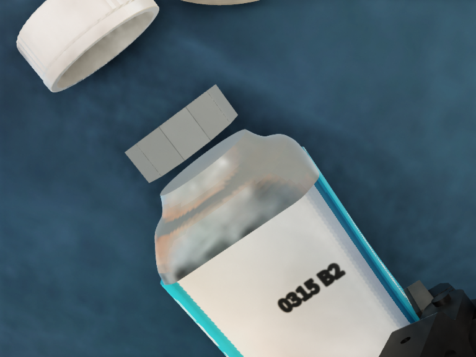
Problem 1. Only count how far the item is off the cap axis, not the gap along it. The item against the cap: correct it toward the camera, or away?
away
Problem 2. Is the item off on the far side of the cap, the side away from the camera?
No
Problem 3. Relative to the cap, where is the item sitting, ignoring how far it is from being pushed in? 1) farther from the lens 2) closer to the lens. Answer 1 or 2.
2
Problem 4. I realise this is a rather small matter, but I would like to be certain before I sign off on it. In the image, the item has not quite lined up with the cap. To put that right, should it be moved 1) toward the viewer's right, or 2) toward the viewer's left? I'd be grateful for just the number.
2
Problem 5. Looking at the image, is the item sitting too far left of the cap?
No
